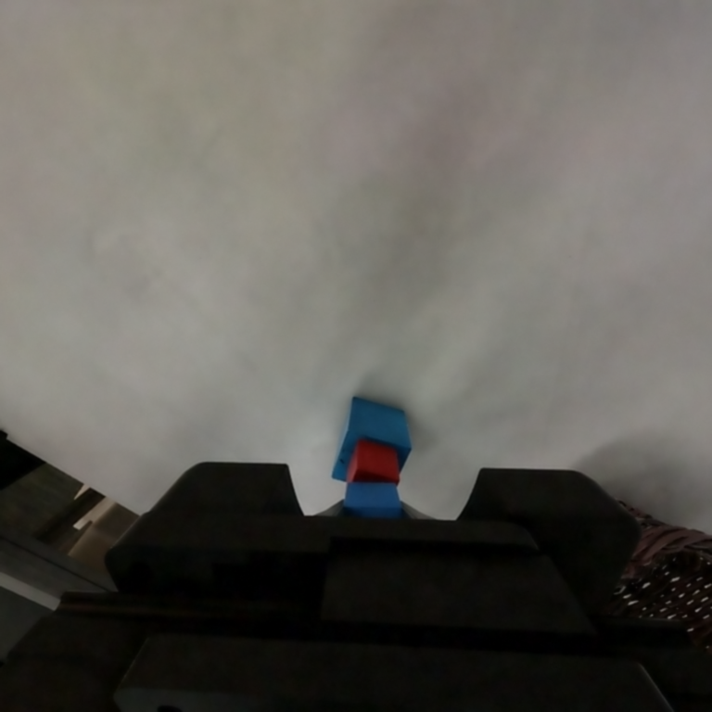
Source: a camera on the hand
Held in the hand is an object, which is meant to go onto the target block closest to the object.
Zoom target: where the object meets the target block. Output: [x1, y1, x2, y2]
[310, 460, 430, 580]
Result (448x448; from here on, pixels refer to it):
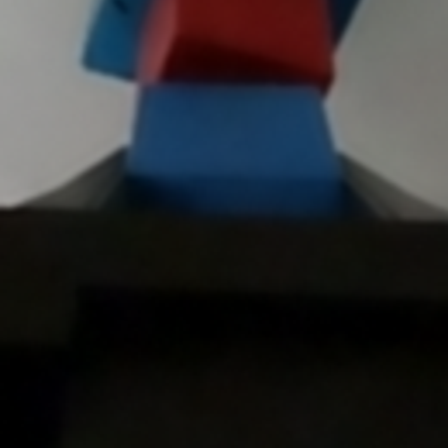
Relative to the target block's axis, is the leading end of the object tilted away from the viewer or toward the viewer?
away
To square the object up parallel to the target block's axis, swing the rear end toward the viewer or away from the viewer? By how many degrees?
25 degrees away
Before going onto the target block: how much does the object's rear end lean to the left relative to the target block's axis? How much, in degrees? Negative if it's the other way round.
-1
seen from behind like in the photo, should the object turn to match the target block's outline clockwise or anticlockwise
clockwise
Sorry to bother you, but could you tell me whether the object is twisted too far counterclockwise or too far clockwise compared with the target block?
Counterclockwise
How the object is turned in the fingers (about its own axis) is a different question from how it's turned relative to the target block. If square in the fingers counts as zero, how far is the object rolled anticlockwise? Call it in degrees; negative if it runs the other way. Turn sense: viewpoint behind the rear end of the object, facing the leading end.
1
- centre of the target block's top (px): (230, 116)
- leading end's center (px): (229, 175)
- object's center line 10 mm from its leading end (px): (230, 210)
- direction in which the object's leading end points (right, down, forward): [0.05, 0.07, 1.00]
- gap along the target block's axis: 10.8 mm
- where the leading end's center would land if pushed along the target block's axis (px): (230, 117)
